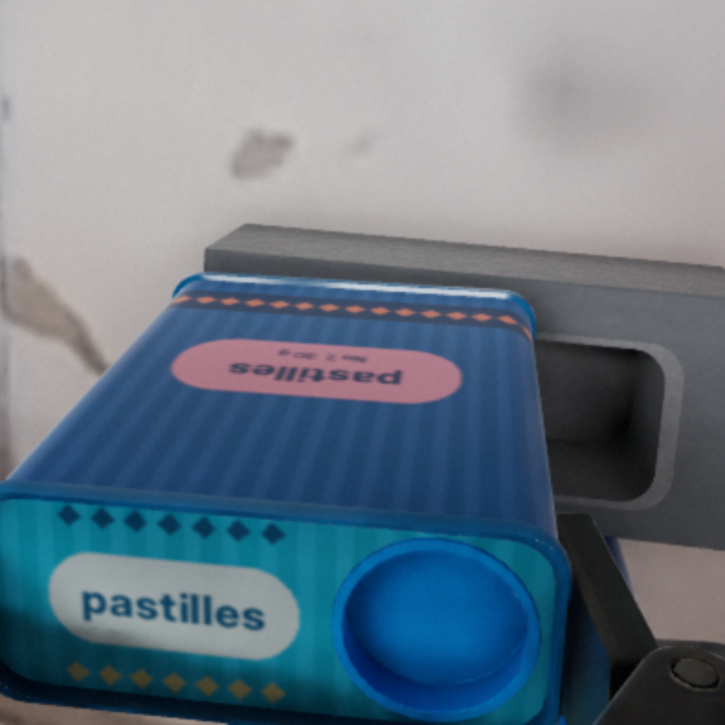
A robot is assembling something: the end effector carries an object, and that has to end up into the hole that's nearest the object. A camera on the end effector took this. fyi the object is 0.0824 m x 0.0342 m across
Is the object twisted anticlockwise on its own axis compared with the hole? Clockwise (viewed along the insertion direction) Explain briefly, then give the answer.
Across its leading end, its midline runs from (175, 338) to (532, 362)
Matched to the hole, that would run from (175, 333) to (532, 368)
So it's rolled about 2° anticlockwise
Answer: yes

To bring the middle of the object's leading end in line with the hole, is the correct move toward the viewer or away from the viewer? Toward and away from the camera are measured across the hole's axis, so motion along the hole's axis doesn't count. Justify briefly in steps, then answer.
Leading end at (350, 350), hole at (474, 409)
Gap along the axis ≈ 3.6 mm
Pushed straight in, it lands at (353, 346)
Its miss has a component of 33.8 px toward the viewer
Scale that way ≈ 4.16 px/mm
Offset = 33.8 / 4.16 = 8.1 mm
Answer: away

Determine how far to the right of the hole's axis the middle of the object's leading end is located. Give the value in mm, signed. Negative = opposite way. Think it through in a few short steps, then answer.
Leading end at (350, 350), hole at (474, 409)
Gap along the axis ≈ 3.6 mm
Pushed straight in, it lands at (353, 346)
Its miss has a component of 132.2 px to the left
Scale that way ≈ 4.33 px/mm
Offset = 132.2 / 4.33 = 30.5 mm
Answer: -30.5
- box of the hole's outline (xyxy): [292, 319, 663, 501]
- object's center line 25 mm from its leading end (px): (334, 399)
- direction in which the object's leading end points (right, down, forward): [0.10, -0.23, 0.97]
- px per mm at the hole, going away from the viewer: 4.2
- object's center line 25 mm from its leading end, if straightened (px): (334, 385)
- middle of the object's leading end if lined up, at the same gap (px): (474, 415)
